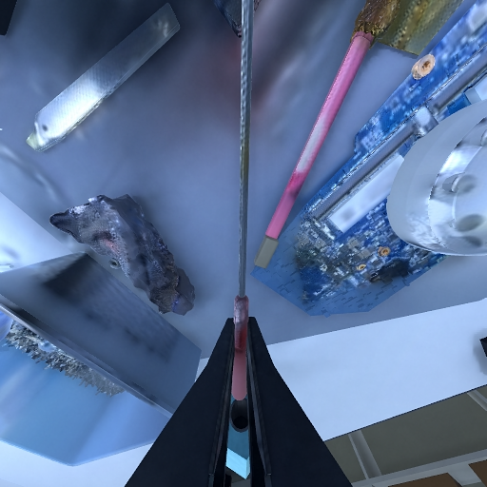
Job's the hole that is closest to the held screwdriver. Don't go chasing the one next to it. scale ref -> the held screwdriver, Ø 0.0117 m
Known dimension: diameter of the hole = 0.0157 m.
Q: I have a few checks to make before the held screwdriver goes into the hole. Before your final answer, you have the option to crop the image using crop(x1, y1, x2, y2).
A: crop(190, 350, 300, 460)
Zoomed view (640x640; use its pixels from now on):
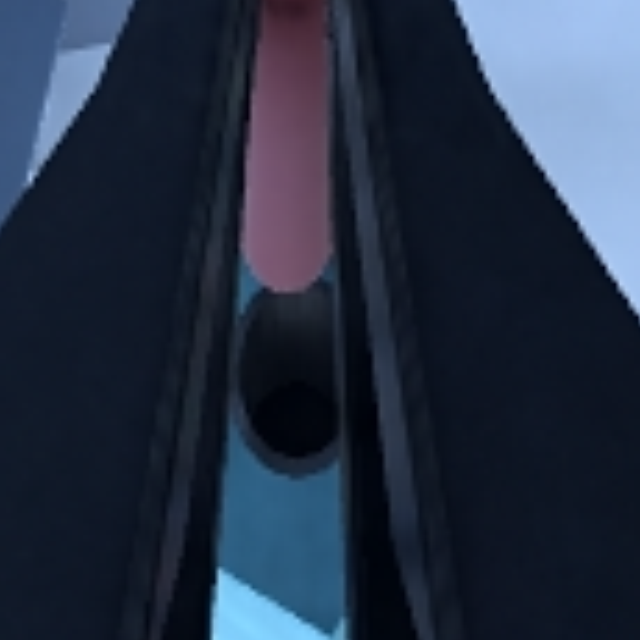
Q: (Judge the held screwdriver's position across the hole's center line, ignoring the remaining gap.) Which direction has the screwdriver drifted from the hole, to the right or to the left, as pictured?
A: It has drifted to the left.
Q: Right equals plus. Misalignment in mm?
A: -1.8 mm
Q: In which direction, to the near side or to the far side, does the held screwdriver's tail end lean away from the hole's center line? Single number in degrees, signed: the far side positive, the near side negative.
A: 1
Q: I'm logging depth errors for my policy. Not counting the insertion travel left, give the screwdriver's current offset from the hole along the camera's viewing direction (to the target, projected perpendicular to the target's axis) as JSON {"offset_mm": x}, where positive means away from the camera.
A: {"offset_mm": 2.0}
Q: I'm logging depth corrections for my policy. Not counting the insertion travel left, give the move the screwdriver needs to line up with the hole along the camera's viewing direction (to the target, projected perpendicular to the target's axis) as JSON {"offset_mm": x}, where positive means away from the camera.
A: {"offset_mm": -2.0}
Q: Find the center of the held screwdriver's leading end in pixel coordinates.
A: (287, 241)
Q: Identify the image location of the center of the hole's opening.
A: (298, 366)
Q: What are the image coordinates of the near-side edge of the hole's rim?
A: (296, 459)
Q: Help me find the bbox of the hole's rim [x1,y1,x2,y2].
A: [238, 288, 357, 456]
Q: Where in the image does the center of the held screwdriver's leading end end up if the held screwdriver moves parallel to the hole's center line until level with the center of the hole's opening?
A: (285, 345)
